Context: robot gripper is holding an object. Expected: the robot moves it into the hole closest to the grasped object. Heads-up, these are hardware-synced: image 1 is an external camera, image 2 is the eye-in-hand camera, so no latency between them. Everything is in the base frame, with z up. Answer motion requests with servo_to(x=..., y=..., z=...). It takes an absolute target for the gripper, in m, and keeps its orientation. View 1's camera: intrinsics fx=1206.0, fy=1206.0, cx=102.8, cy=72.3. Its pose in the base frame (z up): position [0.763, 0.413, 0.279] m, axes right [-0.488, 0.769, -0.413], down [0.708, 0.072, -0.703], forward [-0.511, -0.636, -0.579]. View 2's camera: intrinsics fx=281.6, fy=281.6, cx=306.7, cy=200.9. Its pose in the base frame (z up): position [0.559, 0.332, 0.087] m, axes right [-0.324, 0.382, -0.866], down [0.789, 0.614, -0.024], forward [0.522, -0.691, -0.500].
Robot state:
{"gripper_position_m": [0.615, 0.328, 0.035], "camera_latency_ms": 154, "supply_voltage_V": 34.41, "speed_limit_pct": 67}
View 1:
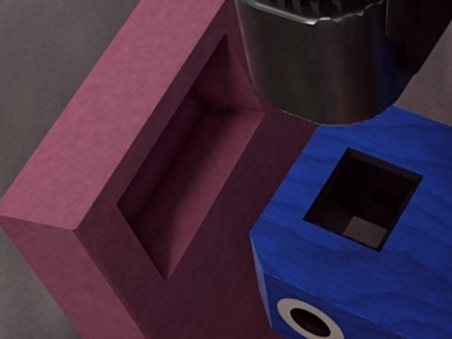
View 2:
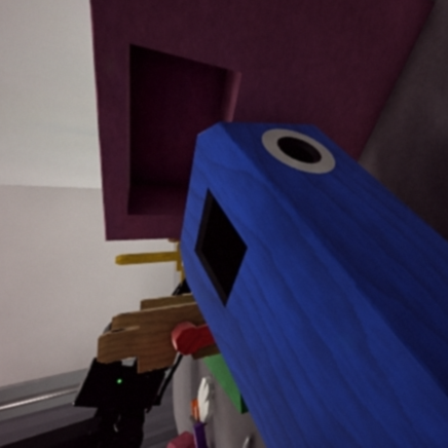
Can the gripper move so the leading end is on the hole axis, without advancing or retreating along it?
servo_to(x=0.615, y=0.328, z=0.048)
